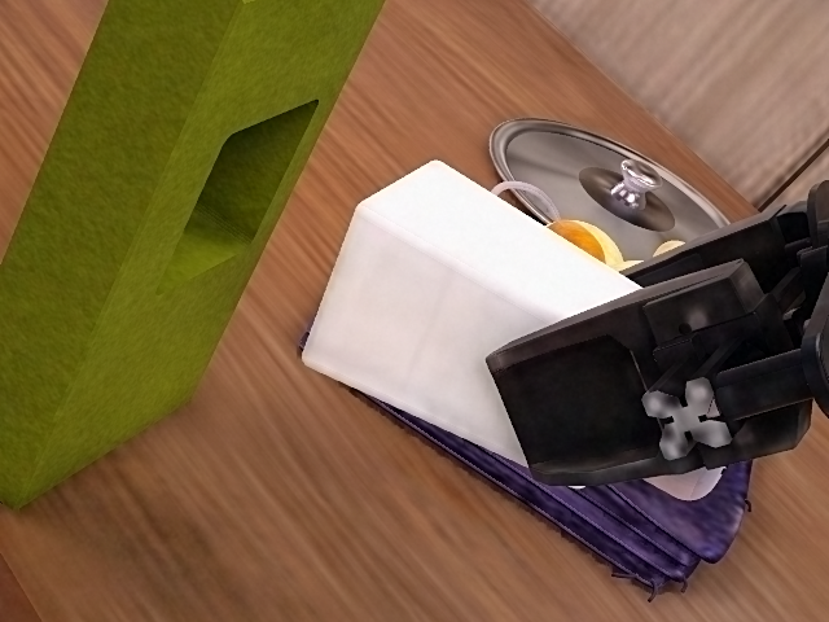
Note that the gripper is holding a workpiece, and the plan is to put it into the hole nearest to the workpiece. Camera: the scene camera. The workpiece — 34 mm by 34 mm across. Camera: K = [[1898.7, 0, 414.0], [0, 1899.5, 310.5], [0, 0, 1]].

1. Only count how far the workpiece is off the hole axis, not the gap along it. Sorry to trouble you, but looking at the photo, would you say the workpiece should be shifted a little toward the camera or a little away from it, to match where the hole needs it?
toward

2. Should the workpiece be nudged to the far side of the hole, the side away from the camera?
No

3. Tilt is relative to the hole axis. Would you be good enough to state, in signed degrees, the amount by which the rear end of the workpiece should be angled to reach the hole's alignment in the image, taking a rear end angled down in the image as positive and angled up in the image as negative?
+5.9°

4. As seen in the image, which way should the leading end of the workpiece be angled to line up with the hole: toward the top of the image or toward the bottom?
top

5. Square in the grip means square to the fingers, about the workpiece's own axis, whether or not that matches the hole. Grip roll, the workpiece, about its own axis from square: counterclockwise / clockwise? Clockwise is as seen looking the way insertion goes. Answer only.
Counterclockwise

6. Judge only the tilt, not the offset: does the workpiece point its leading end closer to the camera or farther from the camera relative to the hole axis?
Farther

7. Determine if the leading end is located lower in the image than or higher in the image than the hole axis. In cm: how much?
0.40 cm higher

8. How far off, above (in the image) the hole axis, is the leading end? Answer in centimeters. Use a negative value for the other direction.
0.40

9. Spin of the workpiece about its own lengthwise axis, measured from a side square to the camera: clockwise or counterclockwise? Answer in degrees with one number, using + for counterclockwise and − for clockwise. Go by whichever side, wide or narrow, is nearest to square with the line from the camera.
26.3

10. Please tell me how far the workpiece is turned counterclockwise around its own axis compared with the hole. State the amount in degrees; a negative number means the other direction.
0.3

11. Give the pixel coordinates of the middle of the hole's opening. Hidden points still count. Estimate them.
[238, 195]

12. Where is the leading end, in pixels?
[366, 257]

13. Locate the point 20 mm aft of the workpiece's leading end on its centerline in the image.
[461, 308]

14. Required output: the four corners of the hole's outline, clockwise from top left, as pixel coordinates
[227, 135], [322, 96], [249, 248], [152, 299]

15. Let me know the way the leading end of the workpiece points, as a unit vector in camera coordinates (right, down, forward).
[-0.85, -0.46, 0.24]

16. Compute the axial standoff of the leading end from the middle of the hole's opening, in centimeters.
2.47

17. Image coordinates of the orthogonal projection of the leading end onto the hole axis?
[348, 271]

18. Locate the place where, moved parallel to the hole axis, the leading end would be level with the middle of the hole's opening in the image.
[258, 182]
